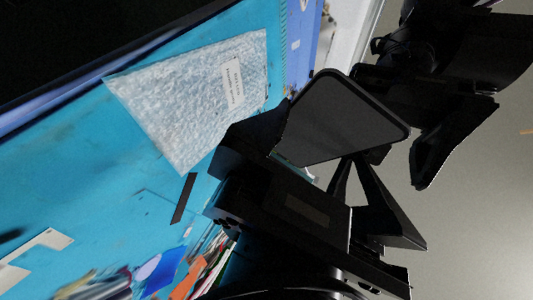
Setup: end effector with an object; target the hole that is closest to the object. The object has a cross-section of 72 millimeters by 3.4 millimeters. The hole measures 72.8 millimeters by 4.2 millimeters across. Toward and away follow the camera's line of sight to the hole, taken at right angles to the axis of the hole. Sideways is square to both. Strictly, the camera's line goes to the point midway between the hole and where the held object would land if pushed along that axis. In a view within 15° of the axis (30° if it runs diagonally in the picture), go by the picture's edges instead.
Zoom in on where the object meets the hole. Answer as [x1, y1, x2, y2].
[200, 0, 430, 230]
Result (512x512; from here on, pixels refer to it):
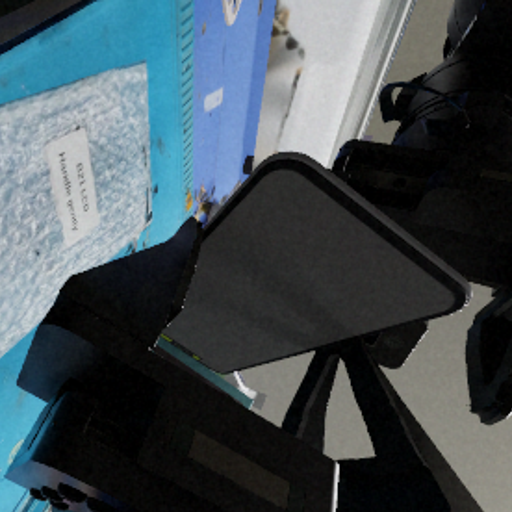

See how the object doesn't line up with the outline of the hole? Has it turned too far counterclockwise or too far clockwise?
counterclockwise

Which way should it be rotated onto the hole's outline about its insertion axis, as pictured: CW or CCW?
CW

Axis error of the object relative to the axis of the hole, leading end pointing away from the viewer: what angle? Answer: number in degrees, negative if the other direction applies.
-1

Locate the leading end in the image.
[176, 345]

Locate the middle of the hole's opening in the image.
[186, 369]

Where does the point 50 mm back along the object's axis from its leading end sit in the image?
[214, 323]

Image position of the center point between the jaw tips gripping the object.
[267, 283]

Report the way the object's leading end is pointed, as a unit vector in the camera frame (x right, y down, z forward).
[-0.31, 0.24, 0.92]

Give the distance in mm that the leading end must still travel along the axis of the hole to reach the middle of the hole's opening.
Unclear from this far: about 0 to 17 mm. A closer look would help.

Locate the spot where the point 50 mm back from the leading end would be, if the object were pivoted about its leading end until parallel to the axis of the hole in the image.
[212, 323]

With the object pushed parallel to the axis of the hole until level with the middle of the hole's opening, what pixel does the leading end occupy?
[175, 345]
